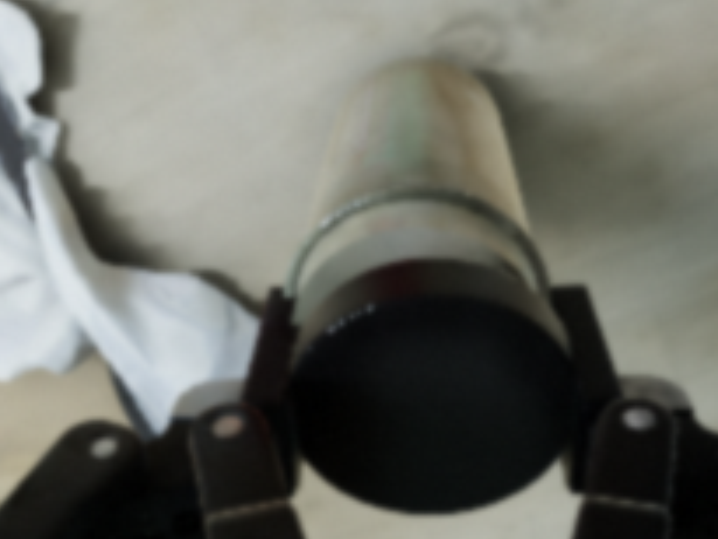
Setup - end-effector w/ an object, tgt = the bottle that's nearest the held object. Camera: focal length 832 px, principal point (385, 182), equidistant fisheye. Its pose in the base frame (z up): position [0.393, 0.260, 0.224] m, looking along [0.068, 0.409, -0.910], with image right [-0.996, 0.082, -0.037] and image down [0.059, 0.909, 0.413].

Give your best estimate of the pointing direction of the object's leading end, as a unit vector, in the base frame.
[0.01, -0.01, -1.00]
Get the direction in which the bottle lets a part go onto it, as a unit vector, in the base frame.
[0.00, 0.00, -1.00]
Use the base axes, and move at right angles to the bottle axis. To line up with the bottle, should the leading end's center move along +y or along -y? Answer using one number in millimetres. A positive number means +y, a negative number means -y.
-6
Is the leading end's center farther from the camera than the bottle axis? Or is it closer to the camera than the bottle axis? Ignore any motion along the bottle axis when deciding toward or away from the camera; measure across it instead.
farther
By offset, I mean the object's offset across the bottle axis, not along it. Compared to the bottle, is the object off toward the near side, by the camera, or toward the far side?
Toward the far side, 6 mm.
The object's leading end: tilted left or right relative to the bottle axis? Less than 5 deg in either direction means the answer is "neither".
neither
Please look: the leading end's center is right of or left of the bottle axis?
right
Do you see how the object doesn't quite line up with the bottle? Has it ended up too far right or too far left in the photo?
It's ended up too far right.
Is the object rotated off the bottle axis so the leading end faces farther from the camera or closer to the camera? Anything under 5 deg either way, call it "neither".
neither
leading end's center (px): (431, 377)
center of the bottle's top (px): (416, 339)
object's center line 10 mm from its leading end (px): (433, 413)
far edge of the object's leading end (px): (431, 475)
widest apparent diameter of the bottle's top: 250 px
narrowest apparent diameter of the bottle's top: 203 px
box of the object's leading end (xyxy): [292, 256, 571, 475]
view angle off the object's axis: 38.2 deg
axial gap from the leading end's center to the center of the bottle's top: 4 mm
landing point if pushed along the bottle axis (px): (431, 363)
